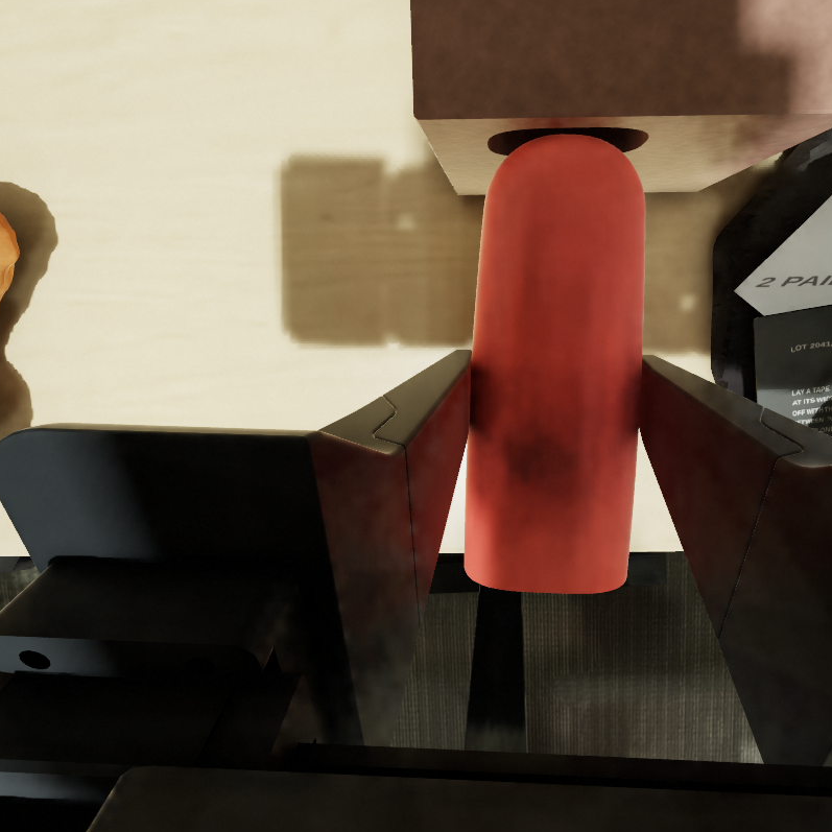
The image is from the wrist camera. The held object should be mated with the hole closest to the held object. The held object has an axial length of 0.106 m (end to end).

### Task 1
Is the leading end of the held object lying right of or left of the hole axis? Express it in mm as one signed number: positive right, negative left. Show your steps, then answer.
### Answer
Leading end at x=566, y=136, hole at x=566, y=143
Gap along the axis ≈ 1.4 mm
Pushed straight in, it lands at x=566, y=129
Its miss has a component of 0.7 px right
Scale that way ≈ 4.55 px/mm
Offset = 0.7 / 4.55 = 0.2 mm
=> 0.2
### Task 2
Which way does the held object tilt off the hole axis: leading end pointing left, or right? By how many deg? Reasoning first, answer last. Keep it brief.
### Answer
Leading end at x=566, y=136
50 mm back along its center line: x=554, y=362
If it were straight, that would be at x=566, y=369
The difference has a component of 11.5 px left
At about 4.39 px/mm, that's 11.5 / 4.39 = 2.6 mm
Its rear end leans asin(2.6 / 50) = 3° that way, so its leading end points right
=> 3° right
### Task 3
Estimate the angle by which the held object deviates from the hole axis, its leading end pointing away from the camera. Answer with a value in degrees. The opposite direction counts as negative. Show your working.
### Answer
If it were straight, the held object would be seen about 73° from end-on
It's seen about 80° from end-on
Its rear end leans 80 - 73 = 7° away from the camera, so its leading end points toward the camera
=> -7
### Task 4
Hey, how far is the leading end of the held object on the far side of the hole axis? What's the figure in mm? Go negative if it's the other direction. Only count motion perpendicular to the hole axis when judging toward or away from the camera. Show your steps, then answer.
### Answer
Leading end at x=566, y=136, hole at x=566, y=143
Gap along the axis ≈ 1.4 mm
Pushed straight in, it lands at x=566, y=129
Its miss has a component of 13.9 px toward the camera
Scale that way ≈ 1.43 px/mm
Offset = 13.9 / 1.43 = 9.7 mm
=> -9.7
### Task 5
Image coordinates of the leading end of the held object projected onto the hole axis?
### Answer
x=566, y=150
